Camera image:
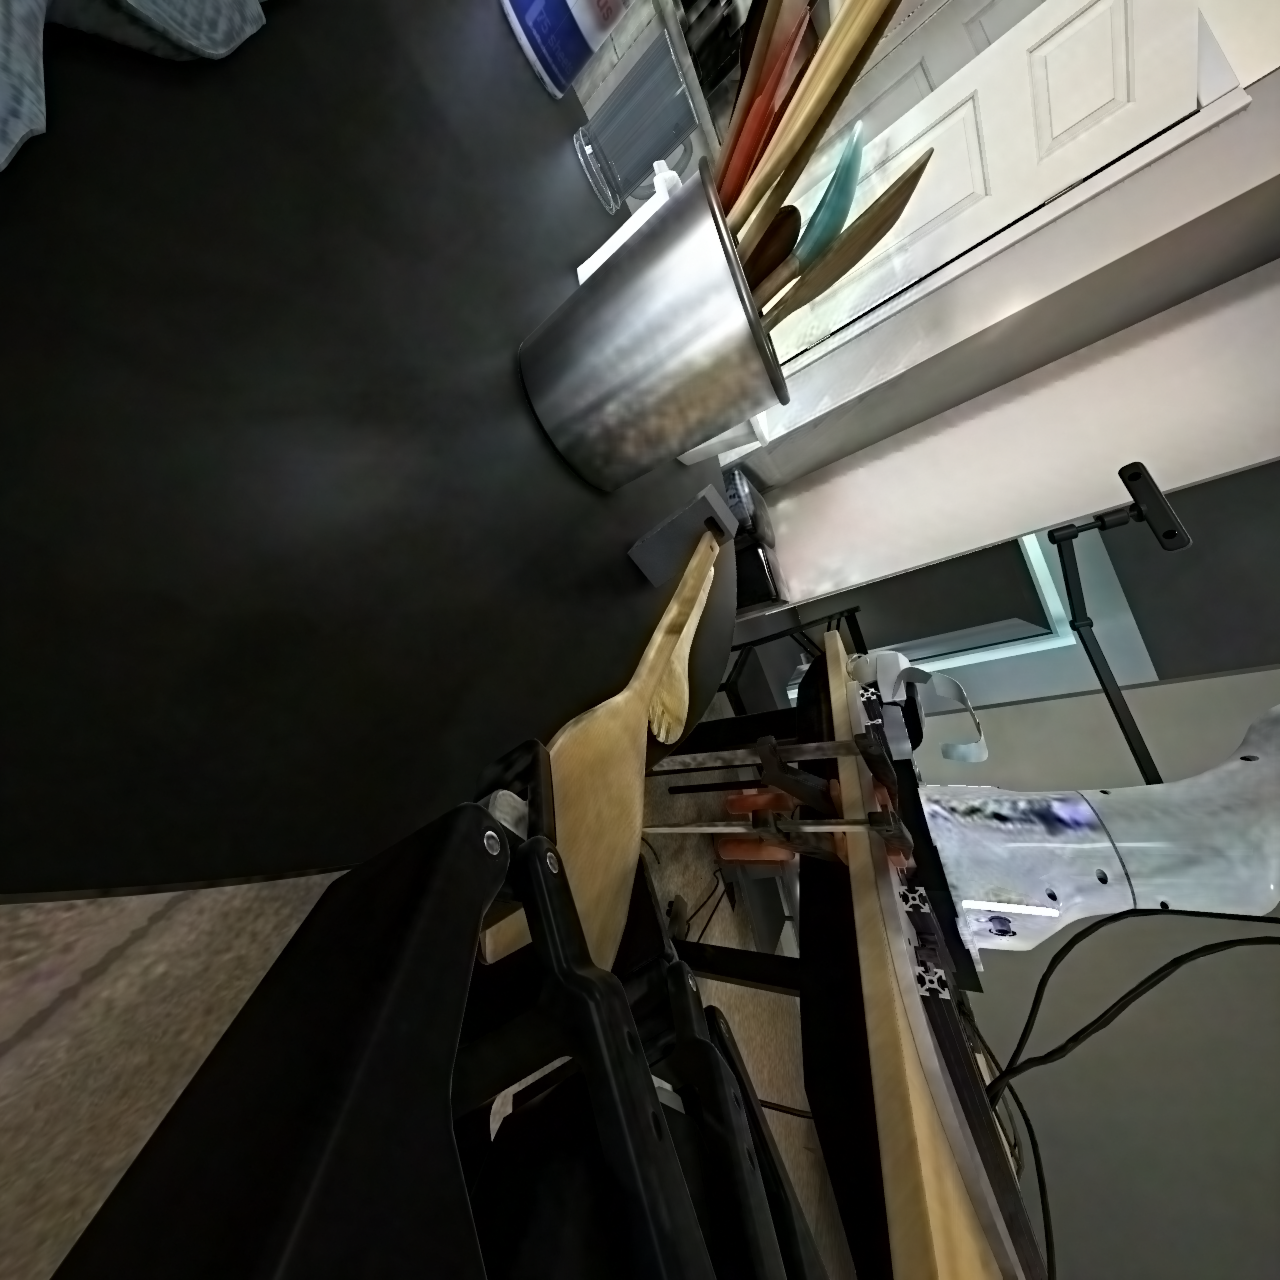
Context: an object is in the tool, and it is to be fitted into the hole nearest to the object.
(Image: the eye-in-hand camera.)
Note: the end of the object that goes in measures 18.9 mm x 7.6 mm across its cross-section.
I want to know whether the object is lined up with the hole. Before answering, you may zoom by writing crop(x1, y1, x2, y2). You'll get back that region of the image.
crop(670, 500, 770, 600)
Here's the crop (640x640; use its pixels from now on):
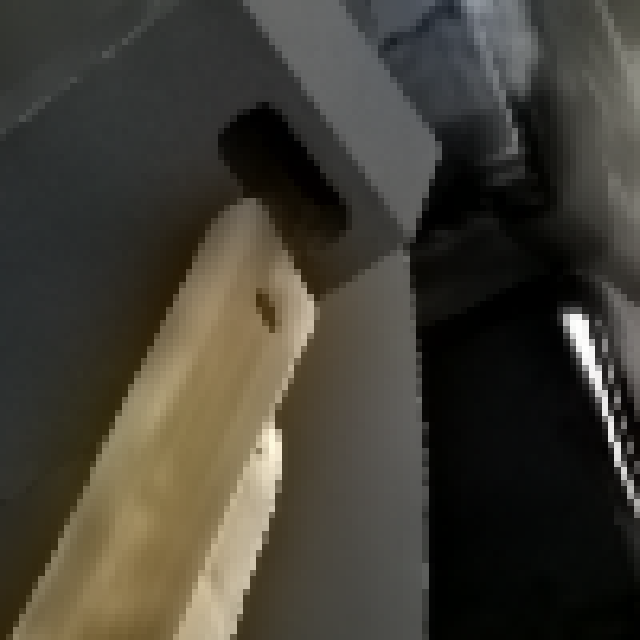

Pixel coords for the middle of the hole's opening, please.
[283, 181]

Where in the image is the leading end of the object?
[268, 263]

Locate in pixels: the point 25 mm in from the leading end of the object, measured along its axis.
[234, 337]

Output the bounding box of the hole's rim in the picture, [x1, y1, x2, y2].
[218, 106, 349, 253]

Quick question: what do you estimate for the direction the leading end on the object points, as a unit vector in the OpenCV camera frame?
[0.30, -0.56, 0.77]

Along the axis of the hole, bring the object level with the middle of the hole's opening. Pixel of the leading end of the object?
[269, 260]

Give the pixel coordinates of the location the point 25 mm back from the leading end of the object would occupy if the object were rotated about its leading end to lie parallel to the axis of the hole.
[236, 337]

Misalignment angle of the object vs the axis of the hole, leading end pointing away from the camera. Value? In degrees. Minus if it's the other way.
0

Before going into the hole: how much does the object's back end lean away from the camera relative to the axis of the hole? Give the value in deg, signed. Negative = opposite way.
0

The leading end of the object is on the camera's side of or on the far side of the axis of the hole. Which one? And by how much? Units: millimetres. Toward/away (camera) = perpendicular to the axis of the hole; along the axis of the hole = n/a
10 mm to the far side

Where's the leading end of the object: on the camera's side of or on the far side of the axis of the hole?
far side

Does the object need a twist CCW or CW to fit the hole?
It needs a 9° twist CCW.

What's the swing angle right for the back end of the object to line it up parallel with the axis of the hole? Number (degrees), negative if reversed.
0

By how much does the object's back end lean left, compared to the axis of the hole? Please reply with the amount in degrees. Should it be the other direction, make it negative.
0

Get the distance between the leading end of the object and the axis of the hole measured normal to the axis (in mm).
11
